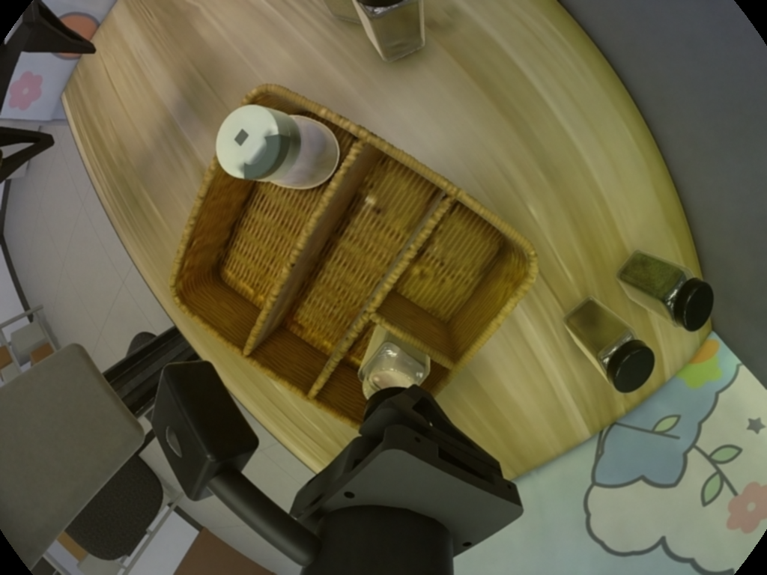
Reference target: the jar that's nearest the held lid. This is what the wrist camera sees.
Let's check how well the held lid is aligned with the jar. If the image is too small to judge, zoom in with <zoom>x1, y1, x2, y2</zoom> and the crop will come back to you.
<zoom>340, 350, 460, 470</zoom>
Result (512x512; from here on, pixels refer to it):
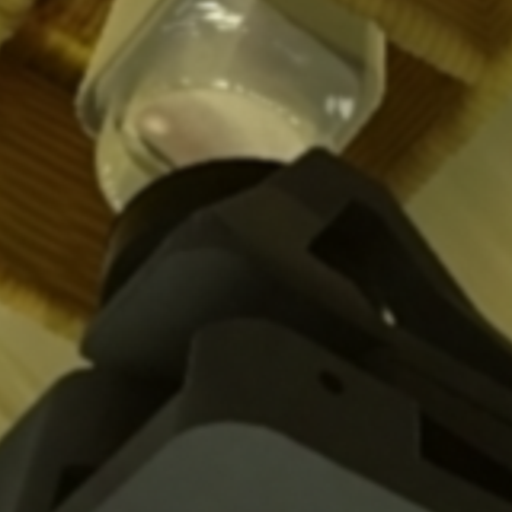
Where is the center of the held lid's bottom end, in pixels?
(245, 265)
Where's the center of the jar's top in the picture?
(211, 175)
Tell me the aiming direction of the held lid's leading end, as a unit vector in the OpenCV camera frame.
[0.07, -0.31, 0.95]
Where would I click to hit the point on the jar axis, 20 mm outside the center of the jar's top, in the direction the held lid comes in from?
(195, 253)
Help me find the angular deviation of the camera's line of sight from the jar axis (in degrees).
37 degrees
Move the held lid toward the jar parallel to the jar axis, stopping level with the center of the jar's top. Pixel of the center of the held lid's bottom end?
(252, 219)
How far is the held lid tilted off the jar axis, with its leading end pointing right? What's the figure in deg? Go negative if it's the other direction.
-4
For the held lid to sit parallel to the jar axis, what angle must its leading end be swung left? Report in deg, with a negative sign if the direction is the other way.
-4
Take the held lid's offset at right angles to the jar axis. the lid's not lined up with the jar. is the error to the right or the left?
to the right
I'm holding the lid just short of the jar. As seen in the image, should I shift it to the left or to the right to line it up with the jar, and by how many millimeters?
To the left, 7.7 mm
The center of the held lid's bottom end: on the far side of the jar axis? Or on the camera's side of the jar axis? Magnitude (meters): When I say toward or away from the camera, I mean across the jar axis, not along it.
Far side, 0.0076 m
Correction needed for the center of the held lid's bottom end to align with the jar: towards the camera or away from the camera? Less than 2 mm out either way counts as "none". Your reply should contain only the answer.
Towards
